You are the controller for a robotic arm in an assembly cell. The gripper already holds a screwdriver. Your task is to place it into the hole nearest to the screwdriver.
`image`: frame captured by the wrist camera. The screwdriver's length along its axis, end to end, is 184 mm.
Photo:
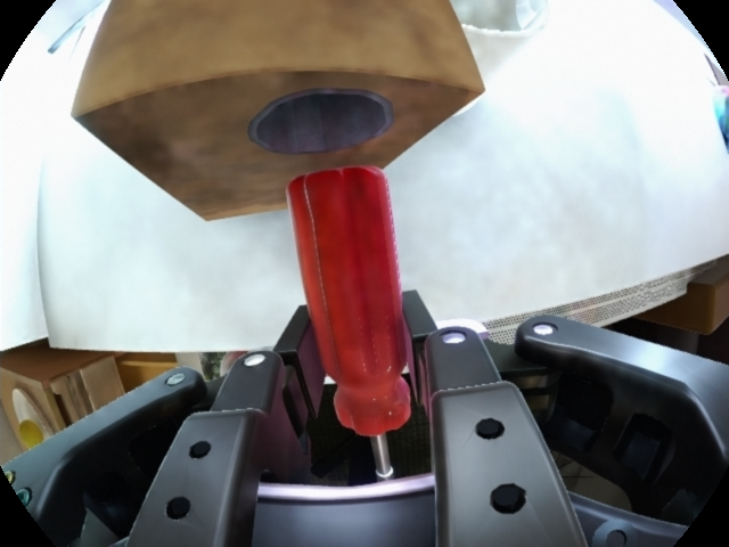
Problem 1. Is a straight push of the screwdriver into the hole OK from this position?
Not yet. Tilt the screwdriver's tail end 11 degrees toward the camera, pivoting on its leading end. Shift the screwdriver 1.9 mm left and 14.2 mm toward the camera. Then push it straight in.
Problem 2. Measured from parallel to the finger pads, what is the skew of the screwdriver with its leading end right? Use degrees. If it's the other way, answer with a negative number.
1
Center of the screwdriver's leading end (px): (334, 171)
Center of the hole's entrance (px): (321, 127)
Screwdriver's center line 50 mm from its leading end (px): (359, 330)
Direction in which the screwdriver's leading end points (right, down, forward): [-0.14, -0.96, -0.26]
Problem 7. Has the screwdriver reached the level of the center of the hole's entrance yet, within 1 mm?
No
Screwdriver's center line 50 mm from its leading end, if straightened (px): (359, 341)
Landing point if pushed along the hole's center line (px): (331, 147)
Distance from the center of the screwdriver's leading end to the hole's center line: 14.3 mm
